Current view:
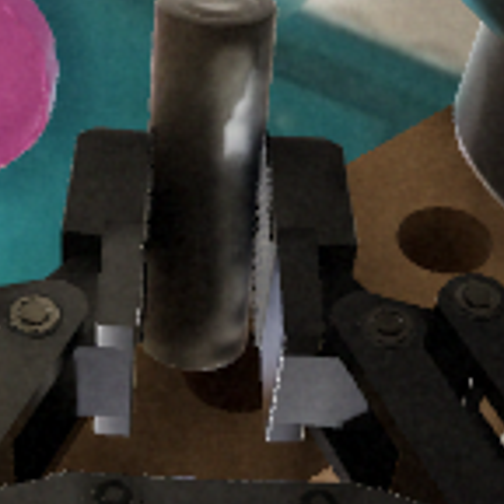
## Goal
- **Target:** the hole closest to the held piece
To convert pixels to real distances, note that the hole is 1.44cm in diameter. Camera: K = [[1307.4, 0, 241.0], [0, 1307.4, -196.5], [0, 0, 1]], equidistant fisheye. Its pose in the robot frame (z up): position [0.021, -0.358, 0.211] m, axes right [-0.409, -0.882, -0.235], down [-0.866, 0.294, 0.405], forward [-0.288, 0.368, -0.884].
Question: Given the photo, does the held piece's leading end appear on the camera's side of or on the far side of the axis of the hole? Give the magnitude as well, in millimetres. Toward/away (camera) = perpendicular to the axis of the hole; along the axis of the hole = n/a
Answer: 2.3 mm to the camera's side
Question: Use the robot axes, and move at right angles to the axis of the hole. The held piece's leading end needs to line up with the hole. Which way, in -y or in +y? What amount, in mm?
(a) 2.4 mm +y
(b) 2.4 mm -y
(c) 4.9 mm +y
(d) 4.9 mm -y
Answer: d
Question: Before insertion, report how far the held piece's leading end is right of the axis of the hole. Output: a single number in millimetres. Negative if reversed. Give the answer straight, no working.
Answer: -6.1
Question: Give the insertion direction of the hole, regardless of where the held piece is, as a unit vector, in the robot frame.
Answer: [-0.88, 0.47, 0.00]
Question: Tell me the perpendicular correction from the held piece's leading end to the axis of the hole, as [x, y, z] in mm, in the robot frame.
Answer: [-2.6, -4.9, -3.4]
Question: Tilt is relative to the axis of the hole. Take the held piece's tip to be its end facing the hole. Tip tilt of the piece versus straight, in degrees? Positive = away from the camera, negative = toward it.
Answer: -11°
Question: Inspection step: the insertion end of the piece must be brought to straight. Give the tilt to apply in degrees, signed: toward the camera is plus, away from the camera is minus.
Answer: -11°
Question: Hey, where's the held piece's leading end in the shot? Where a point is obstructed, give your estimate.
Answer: (192, 347)
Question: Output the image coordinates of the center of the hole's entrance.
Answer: (238, 369)
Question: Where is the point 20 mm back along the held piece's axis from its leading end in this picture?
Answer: (201, 215)
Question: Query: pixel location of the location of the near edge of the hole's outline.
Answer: (236, 412)
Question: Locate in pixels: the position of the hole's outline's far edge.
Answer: (240, 329)
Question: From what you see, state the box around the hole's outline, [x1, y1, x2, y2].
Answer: [182, 329, 293, 412]
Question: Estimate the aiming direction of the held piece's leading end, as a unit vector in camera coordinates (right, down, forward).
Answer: [-0.07, 0.97, 0.24]
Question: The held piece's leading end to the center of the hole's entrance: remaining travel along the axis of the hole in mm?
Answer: 6.6 mm
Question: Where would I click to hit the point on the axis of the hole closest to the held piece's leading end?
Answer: (241, 337)
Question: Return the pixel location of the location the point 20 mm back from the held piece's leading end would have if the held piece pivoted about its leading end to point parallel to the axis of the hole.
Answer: (197, 236)
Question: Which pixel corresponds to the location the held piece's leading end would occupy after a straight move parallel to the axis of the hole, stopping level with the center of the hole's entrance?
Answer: (190, 379)
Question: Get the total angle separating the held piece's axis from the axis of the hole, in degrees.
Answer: 11
